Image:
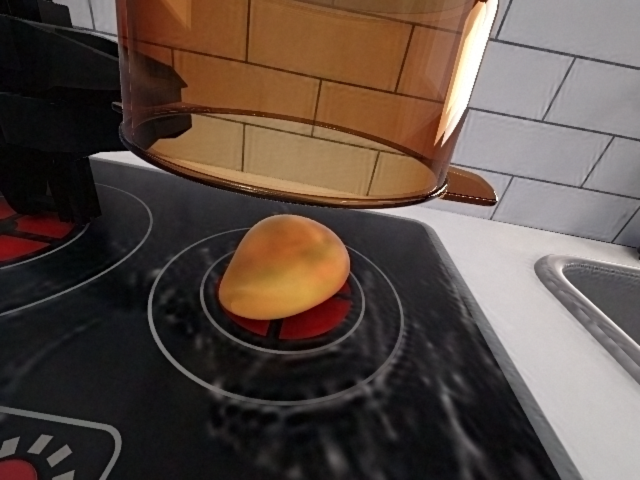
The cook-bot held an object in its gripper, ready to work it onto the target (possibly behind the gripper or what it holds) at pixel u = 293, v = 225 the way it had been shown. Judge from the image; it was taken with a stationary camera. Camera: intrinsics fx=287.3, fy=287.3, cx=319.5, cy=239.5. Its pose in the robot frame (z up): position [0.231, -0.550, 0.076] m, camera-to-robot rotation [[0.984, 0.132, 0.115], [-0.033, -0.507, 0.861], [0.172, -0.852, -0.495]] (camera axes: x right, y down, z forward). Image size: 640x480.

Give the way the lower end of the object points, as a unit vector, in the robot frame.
[0.00, 0.00, -1.00]
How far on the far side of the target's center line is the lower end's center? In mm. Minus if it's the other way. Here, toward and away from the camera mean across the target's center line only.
0
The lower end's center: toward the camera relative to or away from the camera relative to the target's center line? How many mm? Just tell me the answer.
0 mm
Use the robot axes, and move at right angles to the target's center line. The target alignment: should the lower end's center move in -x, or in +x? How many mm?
+x, 2 mm
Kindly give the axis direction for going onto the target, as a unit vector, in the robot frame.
[0.00, 0.00, -1.00]
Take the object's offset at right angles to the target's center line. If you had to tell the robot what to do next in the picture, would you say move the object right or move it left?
I'd say move it right.
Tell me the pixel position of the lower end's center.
(296, 145)
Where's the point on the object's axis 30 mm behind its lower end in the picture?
(313, 17)
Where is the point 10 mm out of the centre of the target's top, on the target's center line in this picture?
(297, 198)
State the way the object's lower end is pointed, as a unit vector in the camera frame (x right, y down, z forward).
[-0.17, 0.85, 0.50]
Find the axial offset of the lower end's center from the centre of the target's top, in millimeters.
26 mm
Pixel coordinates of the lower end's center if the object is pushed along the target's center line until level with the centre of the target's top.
(286, 225)
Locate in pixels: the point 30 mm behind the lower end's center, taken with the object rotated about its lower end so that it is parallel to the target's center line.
(313, 17)
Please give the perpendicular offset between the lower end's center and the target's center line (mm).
2 mm
